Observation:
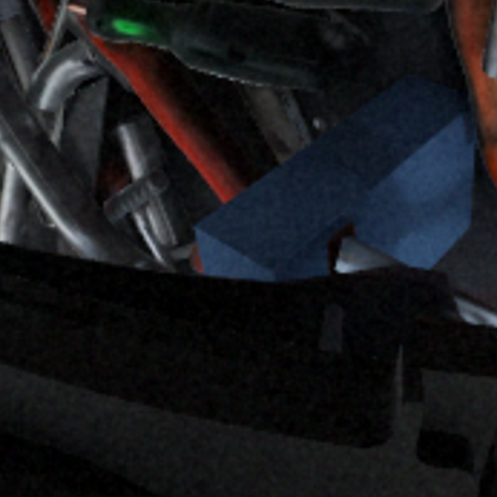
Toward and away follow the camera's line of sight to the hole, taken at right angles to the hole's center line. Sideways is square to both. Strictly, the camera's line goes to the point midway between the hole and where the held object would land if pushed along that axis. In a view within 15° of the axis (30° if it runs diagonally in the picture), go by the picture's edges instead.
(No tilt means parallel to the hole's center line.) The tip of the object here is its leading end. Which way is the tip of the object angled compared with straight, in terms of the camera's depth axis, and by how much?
Toward the camera, 5.1°
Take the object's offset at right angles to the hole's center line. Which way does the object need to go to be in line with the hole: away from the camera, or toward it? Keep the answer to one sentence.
It needs to go away from the camera.
